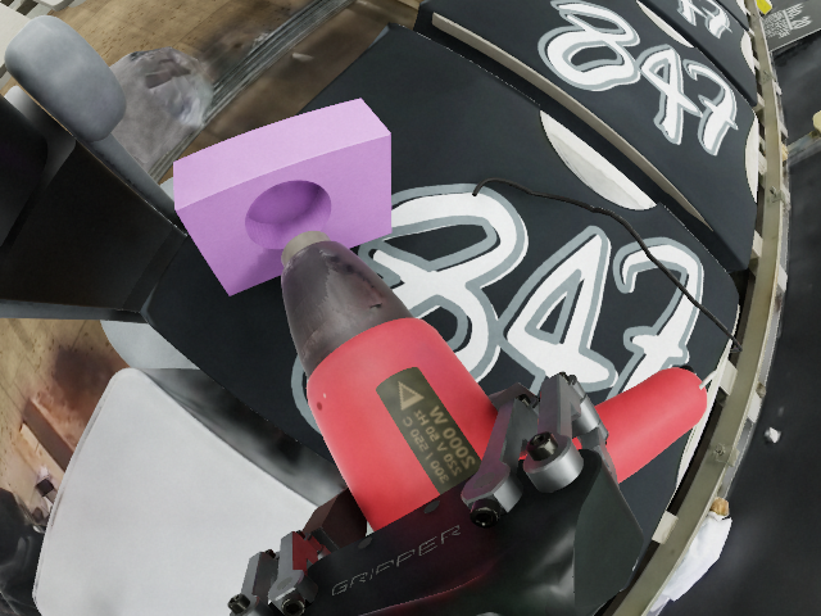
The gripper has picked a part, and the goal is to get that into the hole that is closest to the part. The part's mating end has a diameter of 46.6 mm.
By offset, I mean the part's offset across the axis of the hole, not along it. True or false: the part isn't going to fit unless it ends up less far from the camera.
True

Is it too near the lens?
No
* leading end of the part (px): (305, 250)

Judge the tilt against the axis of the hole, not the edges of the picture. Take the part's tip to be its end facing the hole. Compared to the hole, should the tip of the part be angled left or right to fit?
Right.

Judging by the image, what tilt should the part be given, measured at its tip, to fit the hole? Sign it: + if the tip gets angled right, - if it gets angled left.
5°
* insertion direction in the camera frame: [-0.44, -0.79, 0.43]
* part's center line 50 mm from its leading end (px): (341, 313)
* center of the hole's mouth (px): (289, 217)

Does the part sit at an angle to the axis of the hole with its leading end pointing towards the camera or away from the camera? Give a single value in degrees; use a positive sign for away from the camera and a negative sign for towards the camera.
1
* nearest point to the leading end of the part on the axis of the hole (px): (295, 233)
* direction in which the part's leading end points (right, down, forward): [-0.52, -0.74, 0.43]
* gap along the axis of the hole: 14.5 mm

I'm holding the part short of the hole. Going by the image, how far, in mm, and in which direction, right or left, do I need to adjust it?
1.9 mm, left

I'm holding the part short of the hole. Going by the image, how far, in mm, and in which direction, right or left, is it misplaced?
1.9 mm, right
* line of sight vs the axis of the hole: 44 deg
